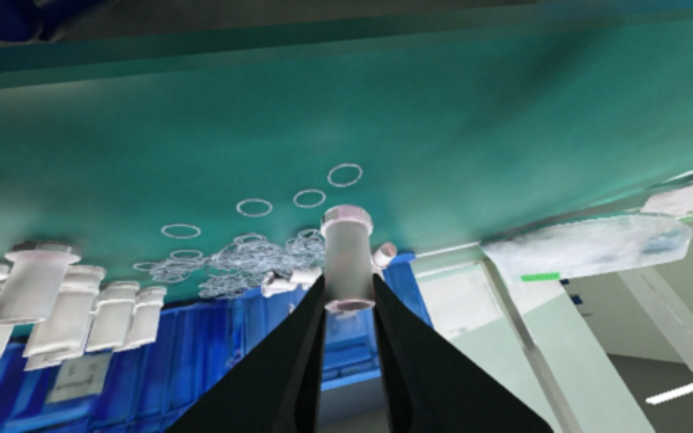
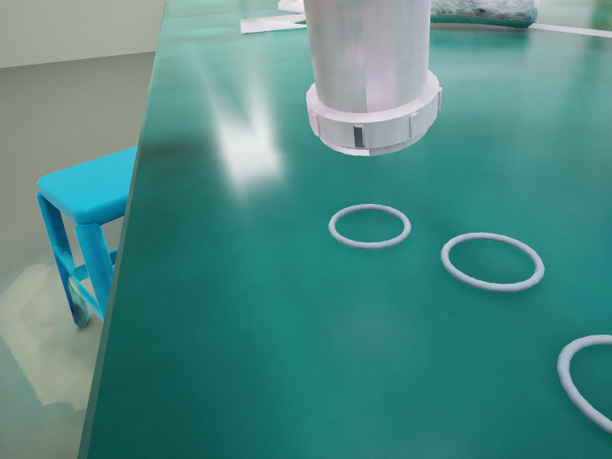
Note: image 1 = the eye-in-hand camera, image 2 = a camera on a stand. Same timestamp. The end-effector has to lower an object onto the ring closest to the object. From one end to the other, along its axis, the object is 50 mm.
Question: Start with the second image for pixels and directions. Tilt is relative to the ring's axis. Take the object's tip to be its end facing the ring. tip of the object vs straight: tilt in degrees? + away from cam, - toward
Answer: +12°

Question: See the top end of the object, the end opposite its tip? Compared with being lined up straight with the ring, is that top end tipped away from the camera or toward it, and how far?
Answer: Toward the camera, 12 degrees.

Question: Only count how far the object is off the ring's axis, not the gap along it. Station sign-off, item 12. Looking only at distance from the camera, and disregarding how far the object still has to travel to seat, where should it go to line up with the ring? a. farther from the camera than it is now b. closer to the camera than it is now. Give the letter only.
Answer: a

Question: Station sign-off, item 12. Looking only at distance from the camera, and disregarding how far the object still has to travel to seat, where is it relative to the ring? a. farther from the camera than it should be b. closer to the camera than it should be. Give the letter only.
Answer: b

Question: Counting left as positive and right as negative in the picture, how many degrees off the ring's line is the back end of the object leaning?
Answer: 3°

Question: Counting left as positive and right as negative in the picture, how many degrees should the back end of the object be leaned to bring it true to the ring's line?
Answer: -3°

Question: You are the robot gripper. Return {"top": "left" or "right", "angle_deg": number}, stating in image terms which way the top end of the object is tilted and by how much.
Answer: {"top": "left", "angle_deg": 3}
